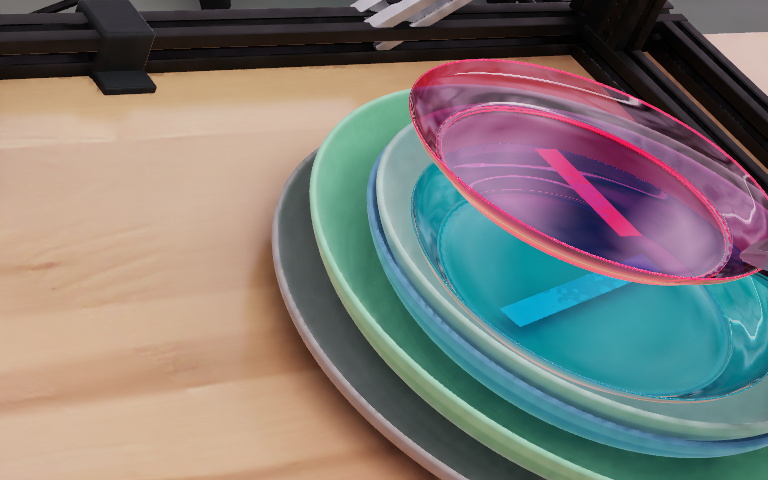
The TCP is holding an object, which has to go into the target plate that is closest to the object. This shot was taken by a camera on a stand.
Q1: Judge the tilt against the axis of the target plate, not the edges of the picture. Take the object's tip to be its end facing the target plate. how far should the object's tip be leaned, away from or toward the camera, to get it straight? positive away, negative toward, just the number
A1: +4°
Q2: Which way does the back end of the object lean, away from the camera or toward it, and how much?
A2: Away from the camera, 4 degrees.
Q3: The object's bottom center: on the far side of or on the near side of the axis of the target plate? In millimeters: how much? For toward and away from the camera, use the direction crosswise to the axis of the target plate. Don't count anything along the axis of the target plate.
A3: Far side, 18 mm
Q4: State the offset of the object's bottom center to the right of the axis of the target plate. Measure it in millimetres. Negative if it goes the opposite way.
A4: -22
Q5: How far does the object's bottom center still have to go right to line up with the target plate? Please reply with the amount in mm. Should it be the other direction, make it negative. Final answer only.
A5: 22
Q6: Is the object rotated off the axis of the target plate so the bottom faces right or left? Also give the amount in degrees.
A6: Right, 2 degrees
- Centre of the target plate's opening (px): (615, 253)
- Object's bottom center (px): (583, 192)
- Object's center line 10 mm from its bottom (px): (593, 171)
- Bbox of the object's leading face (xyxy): [431, 107, 732, 287]
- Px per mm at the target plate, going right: 2.6
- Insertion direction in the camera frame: [-0.34, 0.77, 0.54]
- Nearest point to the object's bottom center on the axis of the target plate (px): (623, 238)
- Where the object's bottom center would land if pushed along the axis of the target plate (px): (576, 207)
